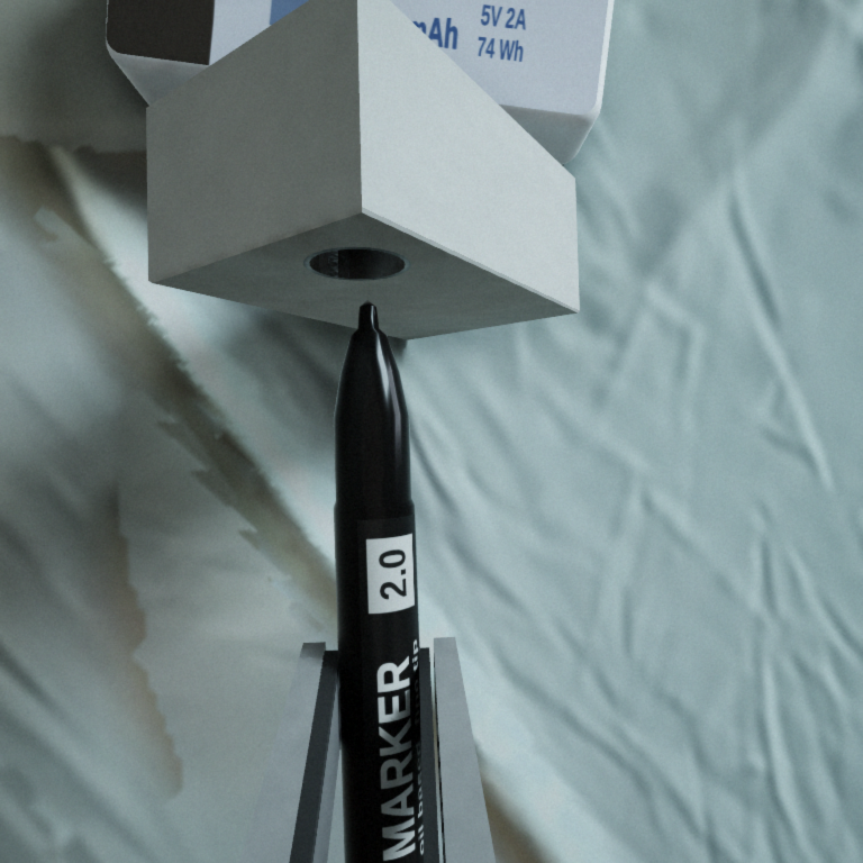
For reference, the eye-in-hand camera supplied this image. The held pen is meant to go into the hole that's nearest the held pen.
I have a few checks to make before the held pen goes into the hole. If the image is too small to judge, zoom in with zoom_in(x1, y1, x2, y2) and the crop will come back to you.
zoom_in(180, 230, 600, 650)
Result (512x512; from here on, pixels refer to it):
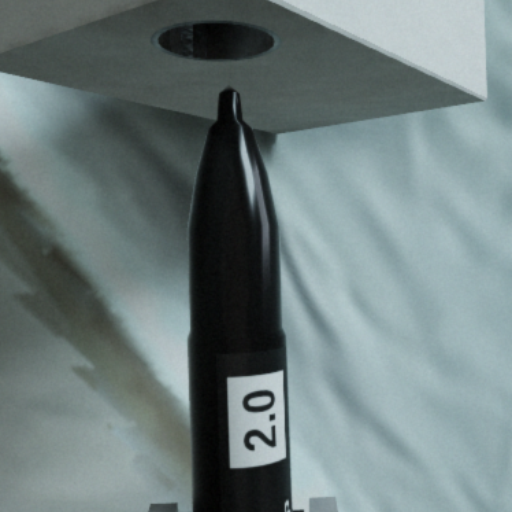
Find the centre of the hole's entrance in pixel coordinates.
(216, 42)
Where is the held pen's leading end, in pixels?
(228, 85)
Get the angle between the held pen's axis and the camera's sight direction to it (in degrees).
76°
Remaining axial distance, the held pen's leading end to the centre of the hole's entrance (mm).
6 mm
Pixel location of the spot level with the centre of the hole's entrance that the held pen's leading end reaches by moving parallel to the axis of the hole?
(227, 43)
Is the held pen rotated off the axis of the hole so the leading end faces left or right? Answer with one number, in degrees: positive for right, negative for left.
-1
